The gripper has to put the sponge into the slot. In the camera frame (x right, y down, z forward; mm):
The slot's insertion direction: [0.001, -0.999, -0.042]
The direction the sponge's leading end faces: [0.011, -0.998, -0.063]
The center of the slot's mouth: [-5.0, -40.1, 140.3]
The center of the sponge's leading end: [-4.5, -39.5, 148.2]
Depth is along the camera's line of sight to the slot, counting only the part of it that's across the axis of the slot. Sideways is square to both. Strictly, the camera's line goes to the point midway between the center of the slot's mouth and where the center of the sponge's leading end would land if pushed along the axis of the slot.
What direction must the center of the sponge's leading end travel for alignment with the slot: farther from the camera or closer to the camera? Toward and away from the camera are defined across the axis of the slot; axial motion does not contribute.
Closer

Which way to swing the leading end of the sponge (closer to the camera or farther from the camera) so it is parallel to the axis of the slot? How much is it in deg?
Farther, 1 deg

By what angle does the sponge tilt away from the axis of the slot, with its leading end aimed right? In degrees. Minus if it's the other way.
1

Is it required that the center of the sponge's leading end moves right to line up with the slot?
No
